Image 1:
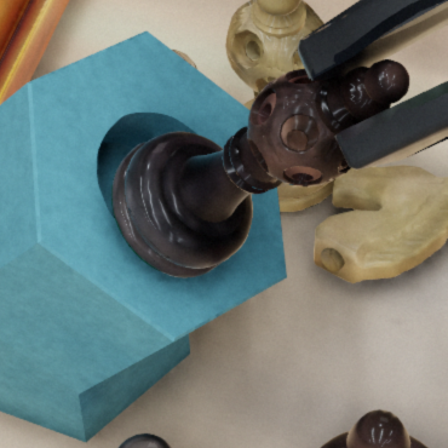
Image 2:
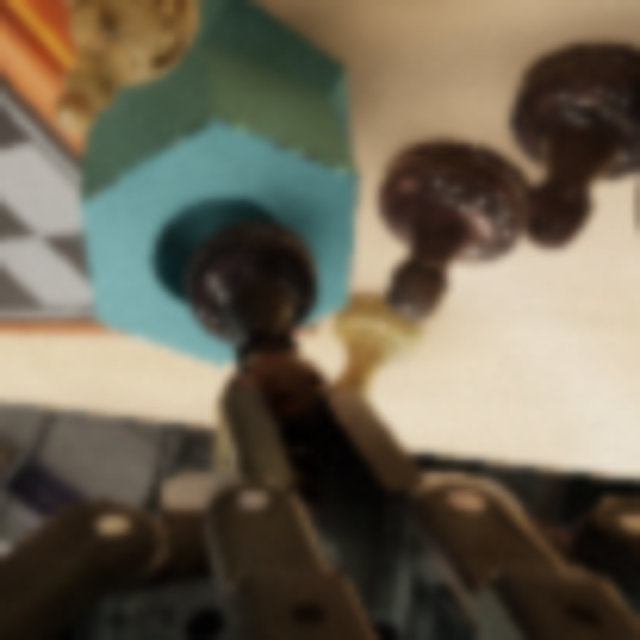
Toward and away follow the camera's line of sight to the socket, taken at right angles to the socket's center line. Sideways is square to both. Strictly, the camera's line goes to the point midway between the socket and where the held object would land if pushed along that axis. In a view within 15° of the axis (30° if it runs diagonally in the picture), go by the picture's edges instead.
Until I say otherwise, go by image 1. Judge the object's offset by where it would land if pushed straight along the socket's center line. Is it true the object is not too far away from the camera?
Yes
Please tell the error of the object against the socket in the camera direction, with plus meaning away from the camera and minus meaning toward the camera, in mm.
-4.2 mm
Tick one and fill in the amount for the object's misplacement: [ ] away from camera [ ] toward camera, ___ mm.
Toward camera, 4.2 mm
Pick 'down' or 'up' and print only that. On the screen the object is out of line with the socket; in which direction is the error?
down
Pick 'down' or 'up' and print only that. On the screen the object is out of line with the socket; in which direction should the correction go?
up
